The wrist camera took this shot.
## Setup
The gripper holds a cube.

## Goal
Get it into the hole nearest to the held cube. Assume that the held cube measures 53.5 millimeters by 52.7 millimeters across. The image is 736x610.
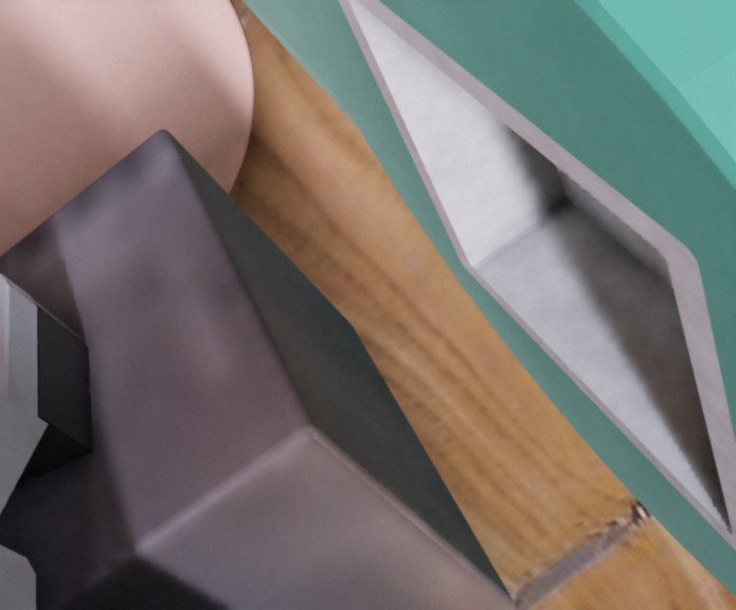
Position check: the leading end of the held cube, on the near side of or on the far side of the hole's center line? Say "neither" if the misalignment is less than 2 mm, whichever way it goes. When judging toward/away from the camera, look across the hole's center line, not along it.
far side
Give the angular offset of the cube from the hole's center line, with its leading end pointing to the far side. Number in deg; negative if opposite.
-9.2
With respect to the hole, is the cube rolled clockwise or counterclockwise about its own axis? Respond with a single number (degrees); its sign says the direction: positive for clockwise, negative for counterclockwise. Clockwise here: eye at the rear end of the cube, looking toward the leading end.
-0.6
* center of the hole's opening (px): (537, 261)
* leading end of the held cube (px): (339, 363)
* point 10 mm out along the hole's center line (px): (467, 309)
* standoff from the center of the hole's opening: 26.2 mm
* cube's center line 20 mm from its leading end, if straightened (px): (208, 453)
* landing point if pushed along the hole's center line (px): (515, 241)
